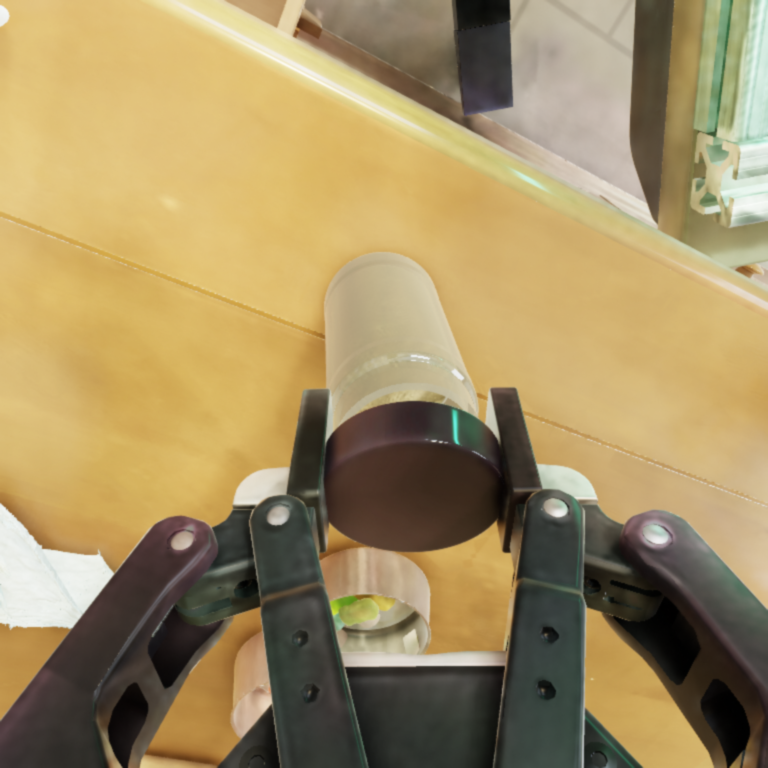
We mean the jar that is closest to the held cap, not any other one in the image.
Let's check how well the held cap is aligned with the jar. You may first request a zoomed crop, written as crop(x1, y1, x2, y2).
crop(250, 320, 560, 630)
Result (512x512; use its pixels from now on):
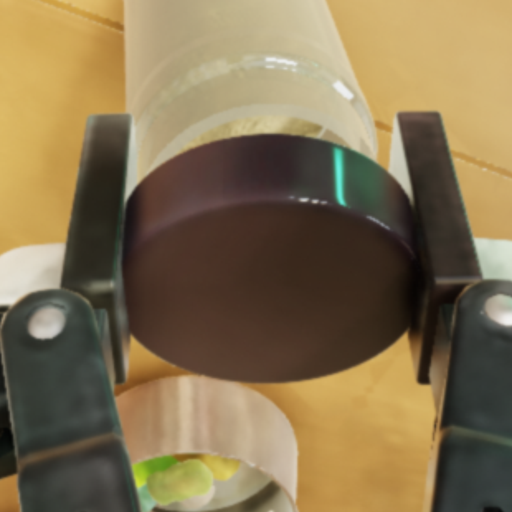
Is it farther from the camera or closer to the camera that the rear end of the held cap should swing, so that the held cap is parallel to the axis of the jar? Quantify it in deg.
closer, 10°
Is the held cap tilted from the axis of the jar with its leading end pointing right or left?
right
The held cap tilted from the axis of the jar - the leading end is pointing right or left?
right
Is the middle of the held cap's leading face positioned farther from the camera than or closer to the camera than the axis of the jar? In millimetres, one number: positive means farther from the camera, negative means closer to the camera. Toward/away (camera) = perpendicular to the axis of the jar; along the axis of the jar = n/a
0
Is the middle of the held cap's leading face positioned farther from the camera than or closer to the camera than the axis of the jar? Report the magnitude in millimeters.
0 mm
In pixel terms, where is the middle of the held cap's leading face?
[266, 236]
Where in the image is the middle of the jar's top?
[262, 208]
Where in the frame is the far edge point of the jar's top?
[279, 298]
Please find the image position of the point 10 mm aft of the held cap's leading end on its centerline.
[268, 291]
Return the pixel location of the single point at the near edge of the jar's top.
[241, 105]
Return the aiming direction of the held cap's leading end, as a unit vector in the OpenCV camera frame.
[0.00, -0.69, 0.72]
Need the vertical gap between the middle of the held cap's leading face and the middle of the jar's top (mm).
7 mm
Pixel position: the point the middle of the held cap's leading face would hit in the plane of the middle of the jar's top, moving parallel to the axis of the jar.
[260, 207]
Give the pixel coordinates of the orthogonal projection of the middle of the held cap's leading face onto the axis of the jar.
[267, 236]
